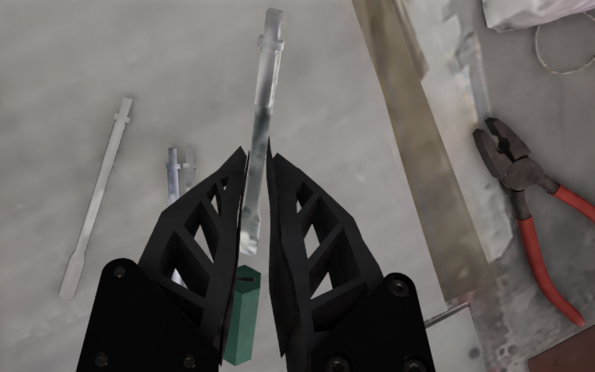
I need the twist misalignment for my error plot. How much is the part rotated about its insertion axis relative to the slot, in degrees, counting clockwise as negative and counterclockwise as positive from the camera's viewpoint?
-17°
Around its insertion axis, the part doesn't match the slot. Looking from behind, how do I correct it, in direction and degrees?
Counter-clockwise by 17°
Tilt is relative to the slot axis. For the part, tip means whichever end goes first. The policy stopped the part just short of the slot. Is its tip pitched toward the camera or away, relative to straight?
Its tip is pitched away from the camera.
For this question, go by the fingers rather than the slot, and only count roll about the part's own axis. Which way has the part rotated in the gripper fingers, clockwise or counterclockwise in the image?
Clockwise
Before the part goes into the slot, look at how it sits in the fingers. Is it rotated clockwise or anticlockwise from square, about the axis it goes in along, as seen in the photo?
It's rotated clockwise from square.
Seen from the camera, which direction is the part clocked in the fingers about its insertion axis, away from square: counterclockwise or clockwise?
clockwise
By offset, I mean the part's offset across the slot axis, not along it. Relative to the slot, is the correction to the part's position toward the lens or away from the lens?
Away from the lens
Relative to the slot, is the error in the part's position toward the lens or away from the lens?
Toward the lens
